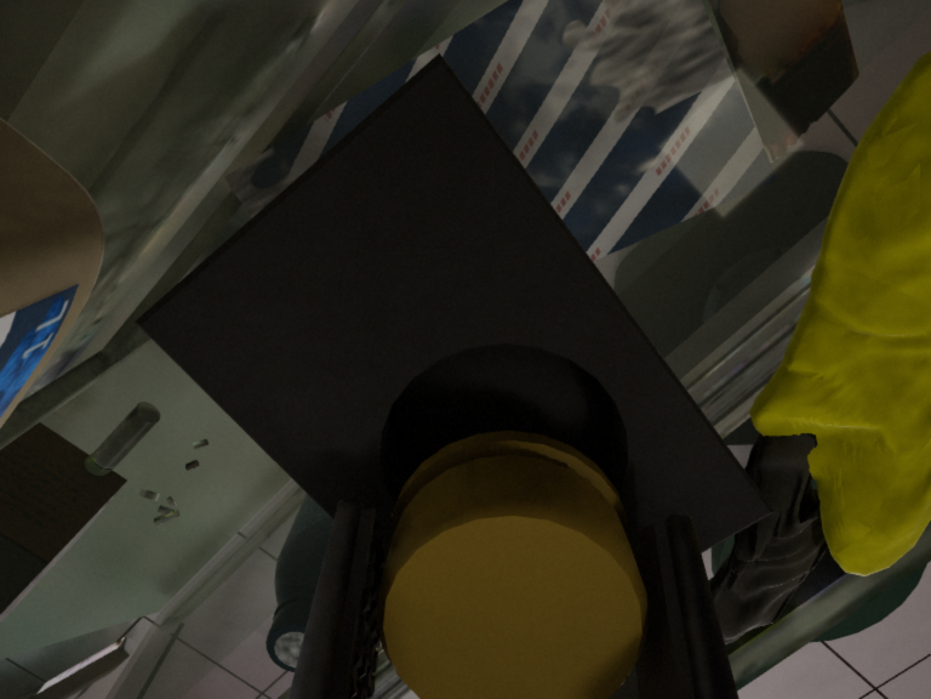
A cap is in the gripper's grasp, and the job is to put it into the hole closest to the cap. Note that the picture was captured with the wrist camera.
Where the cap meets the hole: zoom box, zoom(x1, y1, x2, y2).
zoom(290, 189, 800, 699)
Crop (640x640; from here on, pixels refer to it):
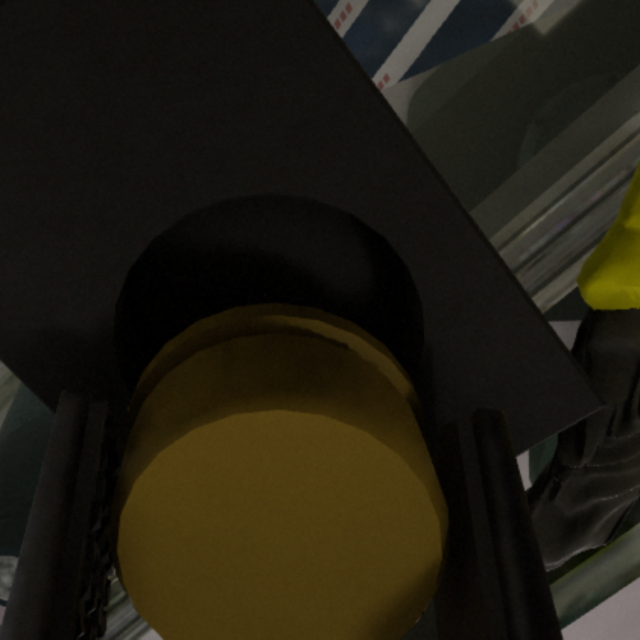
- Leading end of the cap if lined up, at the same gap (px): (269, 358)
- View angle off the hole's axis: 31 deg
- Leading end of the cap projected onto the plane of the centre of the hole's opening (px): (272, 420)
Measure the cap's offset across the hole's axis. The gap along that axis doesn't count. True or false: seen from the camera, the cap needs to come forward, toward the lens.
True
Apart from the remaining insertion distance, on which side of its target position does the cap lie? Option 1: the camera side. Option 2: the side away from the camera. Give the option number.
2
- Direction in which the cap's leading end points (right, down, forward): [0.04, -0.28, 0.96]
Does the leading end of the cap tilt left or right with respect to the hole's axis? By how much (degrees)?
Right, 1 deg
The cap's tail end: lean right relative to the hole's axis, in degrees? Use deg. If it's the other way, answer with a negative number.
-1
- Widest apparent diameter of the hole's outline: 312 px
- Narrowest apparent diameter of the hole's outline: 273 px
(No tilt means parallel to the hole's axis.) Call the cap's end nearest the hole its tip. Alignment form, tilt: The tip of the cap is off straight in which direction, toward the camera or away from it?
The tip is off straight by 5° away from the camera.
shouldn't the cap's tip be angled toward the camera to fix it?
yes
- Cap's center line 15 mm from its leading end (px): (276, 503)
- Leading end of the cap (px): (274, 440)
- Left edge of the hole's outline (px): (113, 347)
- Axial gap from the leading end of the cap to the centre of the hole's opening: 5.3 mm
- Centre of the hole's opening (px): (267, 339)
